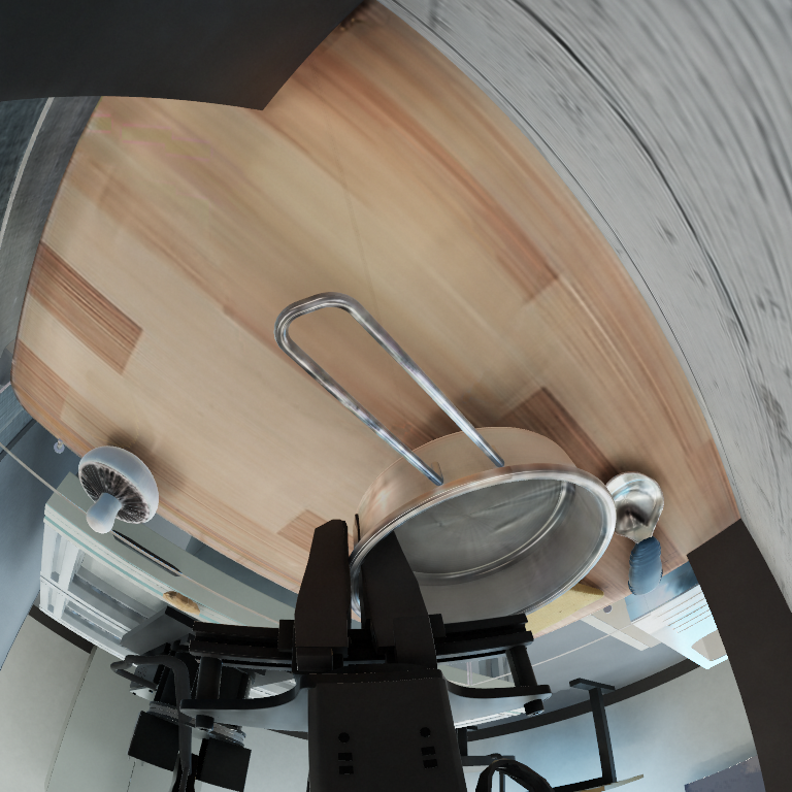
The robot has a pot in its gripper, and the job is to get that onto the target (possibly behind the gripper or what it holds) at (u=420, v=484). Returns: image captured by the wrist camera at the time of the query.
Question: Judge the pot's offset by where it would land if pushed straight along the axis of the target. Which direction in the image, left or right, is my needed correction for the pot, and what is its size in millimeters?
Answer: Left, 18.4 mm
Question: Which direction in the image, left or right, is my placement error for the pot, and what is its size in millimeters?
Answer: Right, 18.4 mm
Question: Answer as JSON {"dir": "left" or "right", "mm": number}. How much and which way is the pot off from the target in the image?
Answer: {"dir": "right", "mm": 18.4}
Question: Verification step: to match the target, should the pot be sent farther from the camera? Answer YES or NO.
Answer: YES
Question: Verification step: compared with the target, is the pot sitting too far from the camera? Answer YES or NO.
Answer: NO
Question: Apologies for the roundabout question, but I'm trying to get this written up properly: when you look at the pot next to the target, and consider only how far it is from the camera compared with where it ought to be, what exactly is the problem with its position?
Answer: It's too close to the camera
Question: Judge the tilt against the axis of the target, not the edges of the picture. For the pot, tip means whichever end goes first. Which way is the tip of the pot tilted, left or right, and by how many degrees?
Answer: Left, 10 degrees
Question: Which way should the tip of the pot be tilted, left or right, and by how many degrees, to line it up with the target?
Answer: Right, 10 degrees
